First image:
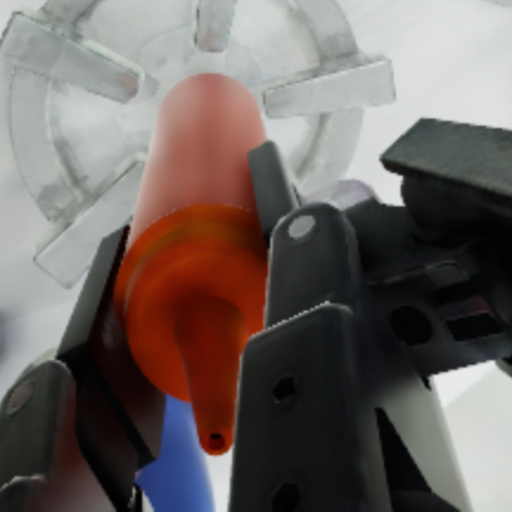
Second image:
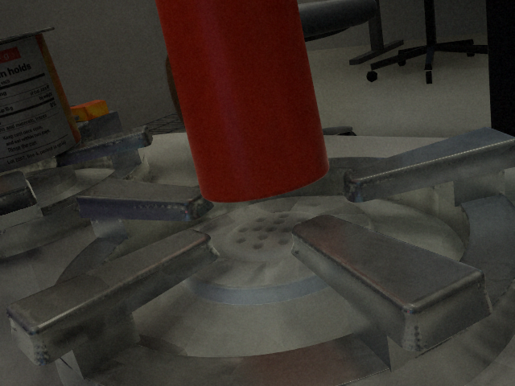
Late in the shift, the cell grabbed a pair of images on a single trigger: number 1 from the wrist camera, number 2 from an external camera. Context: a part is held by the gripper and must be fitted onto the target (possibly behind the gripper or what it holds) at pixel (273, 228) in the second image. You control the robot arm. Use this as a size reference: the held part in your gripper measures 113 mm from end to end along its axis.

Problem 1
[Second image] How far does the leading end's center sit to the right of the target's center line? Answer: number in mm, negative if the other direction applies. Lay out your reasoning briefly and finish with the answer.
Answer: Leading end at (265, 183), target at (273, 228)
Gap along the axis ≈ 15.1 mm
Pushed straight on, it lands at (275, 232)
Its miss has a component of 1.6 px to the right
Scale that way ≈ 3.48 px/mm
Offset = 1.6 / 3.48 = 0.5 mm
So: +0.5
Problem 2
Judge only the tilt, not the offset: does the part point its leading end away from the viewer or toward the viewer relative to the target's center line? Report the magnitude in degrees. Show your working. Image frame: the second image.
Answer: Leading end at (265, 183)
30 mm back along its center line: (241, 73)
If it were straight, that would be at (243, 74)
The difference has a component of 1.8 px away from the viewer
At about 0.5 px/mm, that's 1.8 / 0.5 = 3.6 mm
Its tail end leans asin(3.6 / 30) = 7° that way, so its leading end points toward the viewer
So: toward, 7 deg
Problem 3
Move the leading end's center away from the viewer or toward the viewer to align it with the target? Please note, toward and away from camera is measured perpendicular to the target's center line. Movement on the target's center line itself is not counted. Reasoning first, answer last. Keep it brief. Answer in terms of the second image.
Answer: The second image: leading end at (265, 183), target at (273, 228)
The first image: leading end at (208, 124), target at (195, 108)
Let g be the gap along the axis, d the offset away from the second image's camera, and s the offset to the right in the second image
s ≈ 0.5 mm
In the second image it looks 12.5 mm out along the axis: 0.91 g + 0.42 d = 12.5
In the first image it looks 2.9 mm across the axis (right is positive): -0.88 d + 0.48 s = 2.9
Solving: g = 15.1 mm, d = -3.0 mm
So: away
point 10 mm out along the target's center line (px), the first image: (198, 118)
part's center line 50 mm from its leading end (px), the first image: (210, 200)
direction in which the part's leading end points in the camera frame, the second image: [0.21, 0.95, 0.23]
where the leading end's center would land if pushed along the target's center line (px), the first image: (203, 108)
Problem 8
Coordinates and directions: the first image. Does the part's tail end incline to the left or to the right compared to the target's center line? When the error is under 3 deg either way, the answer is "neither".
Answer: left
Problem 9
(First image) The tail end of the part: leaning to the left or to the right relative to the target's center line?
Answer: left
